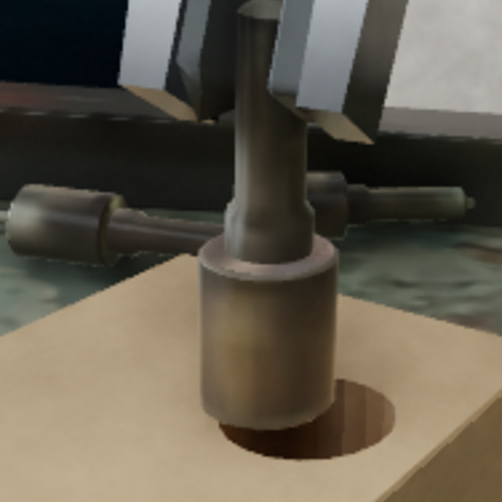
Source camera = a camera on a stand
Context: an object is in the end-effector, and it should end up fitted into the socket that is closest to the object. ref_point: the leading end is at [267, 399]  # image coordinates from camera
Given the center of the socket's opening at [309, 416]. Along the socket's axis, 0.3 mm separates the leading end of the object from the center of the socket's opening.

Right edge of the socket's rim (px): [397, 414]
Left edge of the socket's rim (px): [218, 418]
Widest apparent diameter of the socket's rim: 178 px
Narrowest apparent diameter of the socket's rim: 83 px
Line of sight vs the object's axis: 61.3 degrees
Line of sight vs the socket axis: 61.5 degrees
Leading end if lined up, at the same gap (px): [309, 413]
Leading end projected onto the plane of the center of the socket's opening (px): [267, 401]
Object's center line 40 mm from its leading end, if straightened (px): [272, 30]
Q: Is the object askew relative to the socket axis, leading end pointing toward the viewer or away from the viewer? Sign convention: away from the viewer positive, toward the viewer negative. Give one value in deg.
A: 0.8
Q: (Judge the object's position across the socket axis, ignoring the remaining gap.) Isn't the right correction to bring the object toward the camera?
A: Yes
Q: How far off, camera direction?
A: 3 mm too far from the camera.
